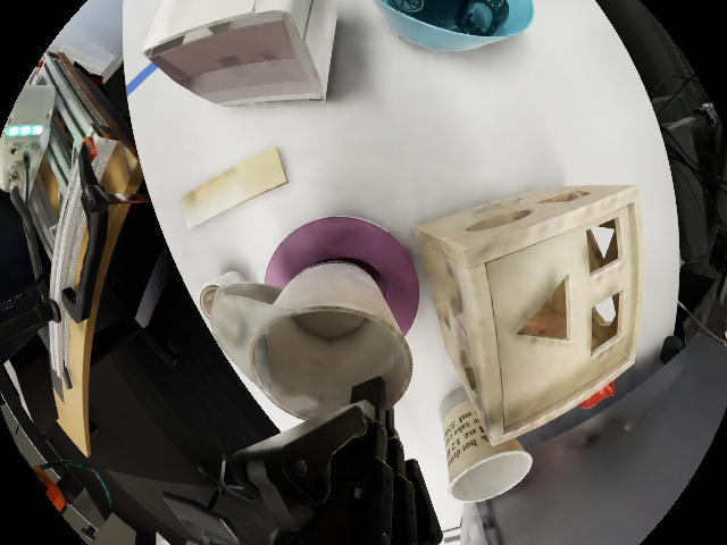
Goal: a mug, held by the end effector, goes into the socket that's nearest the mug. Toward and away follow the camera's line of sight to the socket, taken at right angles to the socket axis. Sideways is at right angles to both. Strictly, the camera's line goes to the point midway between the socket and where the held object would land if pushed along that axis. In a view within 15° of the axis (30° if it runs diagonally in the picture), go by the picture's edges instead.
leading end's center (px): (330, 302)
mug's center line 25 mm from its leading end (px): (331, 313)
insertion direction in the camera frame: [0.02, -0.23, 0.97]
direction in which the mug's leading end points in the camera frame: [-0.12, -0.24, 0.96]
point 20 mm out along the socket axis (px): (336, 305)
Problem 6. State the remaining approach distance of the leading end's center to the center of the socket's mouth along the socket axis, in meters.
Hard to tell at this size: roughly 0.0000 to 0.0180 m. A closer look would settle it.
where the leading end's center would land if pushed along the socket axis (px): (332, 297)
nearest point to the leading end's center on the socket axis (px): (338, 302)
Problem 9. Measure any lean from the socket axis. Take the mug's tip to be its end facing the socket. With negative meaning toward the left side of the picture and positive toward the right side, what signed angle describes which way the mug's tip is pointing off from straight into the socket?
-8°
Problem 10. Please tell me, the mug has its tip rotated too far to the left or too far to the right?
Too far to the left.
